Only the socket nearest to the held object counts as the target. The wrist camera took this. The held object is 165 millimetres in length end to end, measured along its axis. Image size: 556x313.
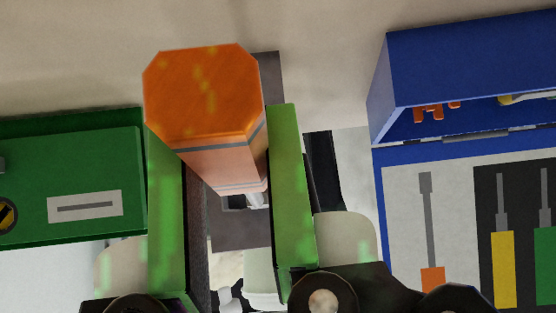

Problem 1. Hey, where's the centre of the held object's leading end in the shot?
[260, 206]

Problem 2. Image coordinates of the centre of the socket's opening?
[236, 200]

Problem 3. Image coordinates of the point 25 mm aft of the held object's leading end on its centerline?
[256, 200]

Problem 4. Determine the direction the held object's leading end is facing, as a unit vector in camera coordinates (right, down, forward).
[0.02, 0.20, 0.98]

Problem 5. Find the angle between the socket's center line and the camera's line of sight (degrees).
3.9

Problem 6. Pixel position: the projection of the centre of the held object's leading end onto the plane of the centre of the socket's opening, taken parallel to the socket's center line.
[260, 206]

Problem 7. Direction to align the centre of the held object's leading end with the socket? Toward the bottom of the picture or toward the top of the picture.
Up

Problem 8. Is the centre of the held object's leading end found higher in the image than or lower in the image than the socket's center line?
Lower

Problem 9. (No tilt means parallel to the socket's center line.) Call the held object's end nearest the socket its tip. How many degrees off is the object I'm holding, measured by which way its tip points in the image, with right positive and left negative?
1.9°

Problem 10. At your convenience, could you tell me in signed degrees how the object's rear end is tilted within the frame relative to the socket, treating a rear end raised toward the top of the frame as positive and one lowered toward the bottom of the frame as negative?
+6.7°
